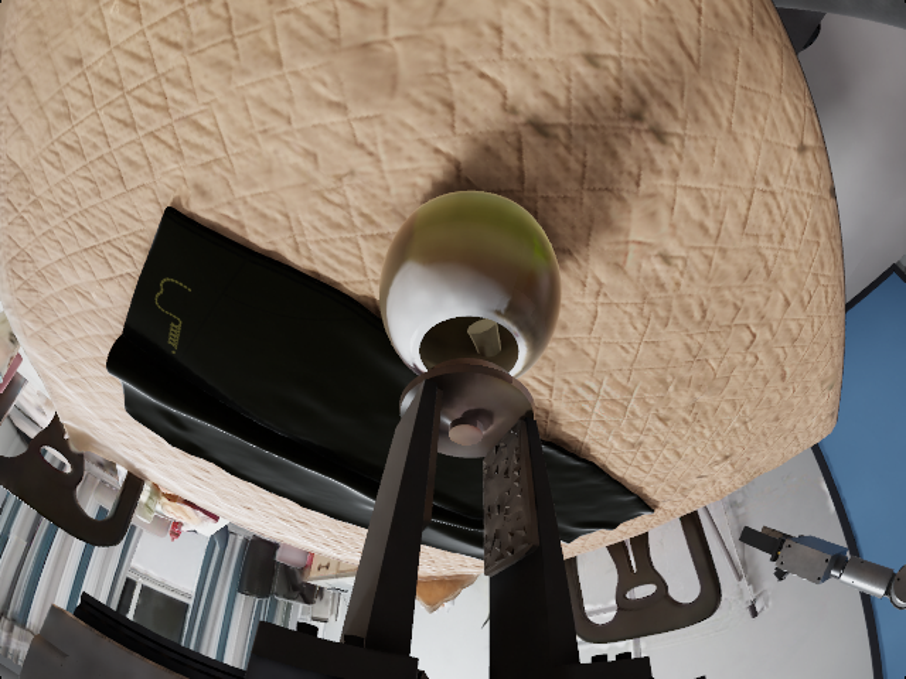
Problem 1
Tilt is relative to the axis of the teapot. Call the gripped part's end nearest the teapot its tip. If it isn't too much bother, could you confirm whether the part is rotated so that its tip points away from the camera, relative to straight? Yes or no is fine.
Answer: Yes
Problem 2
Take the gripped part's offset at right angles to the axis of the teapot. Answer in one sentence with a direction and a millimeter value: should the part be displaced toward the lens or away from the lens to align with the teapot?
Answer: It should be displaced 2.7 mm away from the lens.
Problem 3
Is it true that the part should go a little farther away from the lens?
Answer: Yes
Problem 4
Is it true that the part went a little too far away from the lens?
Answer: No
